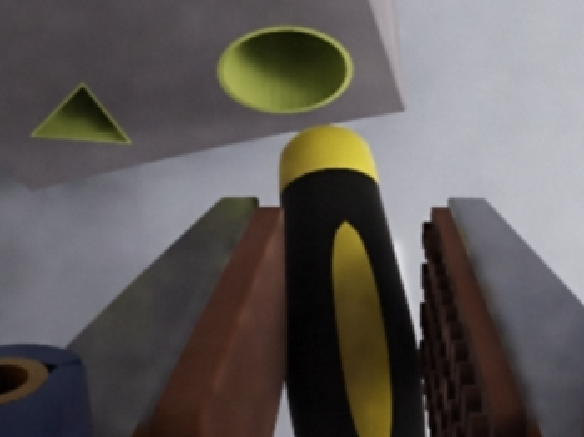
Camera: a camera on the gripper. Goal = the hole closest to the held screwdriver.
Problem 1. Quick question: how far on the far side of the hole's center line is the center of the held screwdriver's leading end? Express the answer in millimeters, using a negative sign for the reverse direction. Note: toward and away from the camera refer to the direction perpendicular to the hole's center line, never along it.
5.0
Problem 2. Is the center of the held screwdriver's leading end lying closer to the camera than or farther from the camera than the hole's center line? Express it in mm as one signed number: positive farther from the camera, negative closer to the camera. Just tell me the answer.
5.0
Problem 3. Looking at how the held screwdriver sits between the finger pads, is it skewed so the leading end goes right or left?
left
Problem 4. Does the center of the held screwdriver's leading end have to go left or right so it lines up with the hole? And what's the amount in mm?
5.1 mm left
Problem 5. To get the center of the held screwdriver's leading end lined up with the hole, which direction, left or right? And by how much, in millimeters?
5.1 mm left
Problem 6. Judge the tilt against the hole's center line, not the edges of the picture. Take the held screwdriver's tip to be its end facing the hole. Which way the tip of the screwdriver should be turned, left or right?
It should be turned to the right.
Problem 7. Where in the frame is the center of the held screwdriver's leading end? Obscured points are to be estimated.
(322, 142)
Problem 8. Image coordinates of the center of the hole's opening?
(285, 72)
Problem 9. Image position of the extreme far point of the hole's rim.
(286, 110)
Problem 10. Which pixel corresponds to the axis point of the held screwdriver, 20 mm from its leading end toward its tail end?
(338, 265)
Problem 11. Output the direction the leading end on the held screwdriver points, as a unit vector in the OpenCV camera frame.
[-0.12, -0.93, 0.35]
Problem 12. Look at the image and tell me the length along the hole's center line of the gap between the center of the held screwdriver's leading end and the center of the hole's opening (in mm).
9.1
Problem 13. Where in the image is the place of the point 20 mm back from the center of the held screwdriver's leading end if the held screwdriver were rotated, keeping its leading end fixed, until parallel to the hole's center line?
(327, 267)
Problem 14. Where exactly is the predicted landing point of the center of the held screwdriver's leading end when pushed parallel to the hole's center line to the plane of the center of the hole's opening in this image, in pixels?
(320, 93)
